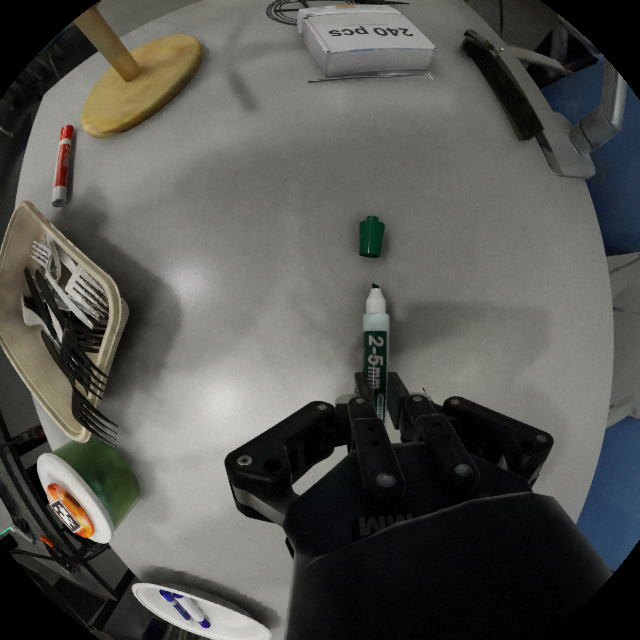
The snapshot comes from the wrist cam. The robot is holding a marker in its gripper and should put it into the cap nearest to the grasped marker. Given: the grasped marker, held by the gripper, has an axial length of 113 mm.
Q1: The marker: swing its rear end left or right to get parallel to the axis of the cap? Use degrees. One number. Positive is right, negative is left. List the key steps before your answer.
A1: Leading end at (374, 282)
50 mm back along its center line: (374, 357)
If it were straight, that would be at (366, 355)
The difference has a component of 7.5 px right
At about 1.49 px/mm, that's 7.5 / 1.49 = 5.0 mm
Its rear end leans asin(5.0 / 50) = 6° that way, so its leading end points left
=> -6
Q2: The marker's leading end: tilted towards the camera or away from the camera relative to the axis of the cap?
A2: away
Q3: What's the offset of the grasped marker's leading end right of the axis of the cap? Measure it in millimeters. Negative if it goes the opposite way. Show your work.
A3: Leading end at (374, 282), cap at (370, 255)
Gap along the axis ≈ 19.0 mm
Pushed straight in, it lands at (376, 255)
Its miss has a component of 6.4 px right
Scale that way ≈ 1.45 px/mm
Offset = 6.4 / 1.45 = 4.4 mm
=> 4.4
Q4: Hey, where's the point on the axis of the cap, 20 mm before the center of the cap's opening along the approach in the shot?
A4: (367, 284)
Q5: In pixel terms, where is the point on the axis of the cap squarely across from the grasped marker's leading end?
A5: (367, 282)
